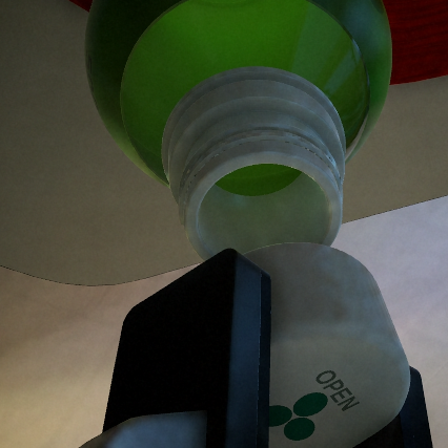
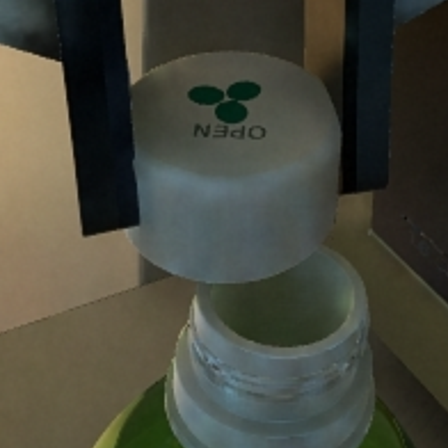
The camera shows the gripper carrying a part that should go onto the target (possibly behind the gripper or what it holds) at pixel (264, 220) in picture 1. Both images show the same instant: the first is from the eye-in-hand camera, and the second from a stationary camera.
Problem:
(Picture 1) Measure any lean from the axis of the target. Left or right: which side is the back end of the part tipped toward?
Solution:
Right
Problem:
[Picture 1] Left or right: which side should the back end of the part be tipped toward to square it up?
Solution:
Left
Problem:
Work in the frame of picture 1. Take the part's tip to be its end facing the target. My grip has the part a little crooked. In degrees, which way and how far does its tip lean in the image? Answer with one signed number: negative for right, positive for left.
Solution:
4°
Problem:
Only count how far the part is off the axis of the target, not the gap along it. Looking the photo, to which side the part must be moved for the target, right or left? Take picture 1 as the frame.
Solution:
Left
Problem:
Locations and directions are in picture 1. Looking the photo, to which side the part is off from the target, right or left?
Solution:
Right
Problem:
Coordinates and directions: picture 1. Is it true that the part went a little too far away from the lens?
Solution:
Yes
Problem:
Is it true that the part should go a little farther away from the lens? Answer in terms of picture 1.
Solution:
No
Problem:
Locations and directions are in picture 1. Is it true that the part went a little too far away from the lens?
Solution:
Yes
